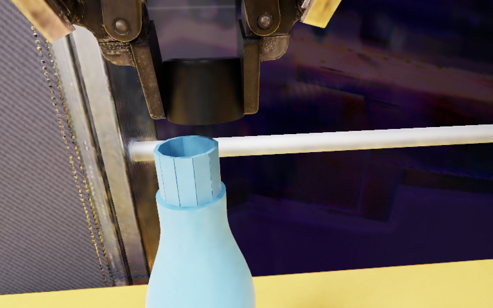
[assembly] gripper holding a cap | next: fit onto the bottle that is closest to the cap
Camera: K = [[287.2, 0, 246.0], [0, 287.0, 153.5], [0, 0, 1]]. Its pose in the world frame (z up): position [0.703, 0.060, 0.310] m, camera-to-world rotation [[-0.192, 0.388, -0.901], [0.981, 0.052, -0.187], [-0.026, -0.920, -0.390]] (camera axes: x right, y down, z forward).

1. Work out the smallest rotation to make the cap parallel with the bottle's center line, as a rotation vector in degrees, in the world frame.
[-2, 4, 0]
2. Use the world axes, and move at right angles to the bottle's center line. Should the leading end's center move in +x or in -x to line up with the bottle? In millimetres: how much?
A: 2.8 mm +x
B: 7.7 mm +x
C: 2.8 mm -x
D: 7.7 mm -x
B
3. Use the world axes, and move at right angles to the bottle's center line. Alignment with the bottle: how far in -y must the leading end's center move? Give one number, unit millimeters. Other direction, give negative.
9.0
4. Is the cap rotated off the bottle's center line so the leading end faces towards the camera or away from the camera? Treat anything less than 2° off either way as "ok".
towards
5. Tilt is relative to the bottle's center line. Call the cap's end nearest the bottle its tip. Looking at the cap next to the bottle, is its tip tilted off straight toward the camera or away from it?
Its tip is tilted off toward the camera.
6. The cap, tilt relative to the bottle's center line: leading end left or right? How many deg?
0°
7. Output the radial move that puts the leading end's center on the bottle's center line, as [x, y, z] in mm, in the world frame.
[7.7, -9.0, 0.0]
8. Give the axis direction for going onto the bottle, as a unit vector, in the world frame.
[0.00, 0.00, -1.00]
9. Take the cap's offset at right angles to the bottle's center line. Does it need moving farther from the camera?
No.
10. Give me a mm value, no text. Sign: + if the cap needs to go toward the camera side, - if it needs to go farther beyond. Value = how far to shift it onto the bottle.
3.8
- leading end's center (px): [206, 116]
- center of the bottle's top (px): [186, 145]
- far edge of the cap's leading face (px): [204, 110]
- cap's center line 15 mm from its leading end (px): [204, 85]
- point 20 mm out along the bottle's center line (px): [182, 106]
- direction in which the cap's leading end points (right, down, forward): [0.04, 0.95, 0.32]
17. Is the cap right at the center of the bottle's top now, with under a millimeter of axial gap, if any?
no
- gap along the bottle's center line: 13.0 mm
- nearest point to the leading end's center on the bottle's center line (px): [183, 120]
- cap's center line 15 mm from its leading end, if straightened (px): [204, 86]
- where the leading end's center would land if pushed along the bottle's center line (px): [208, 141]
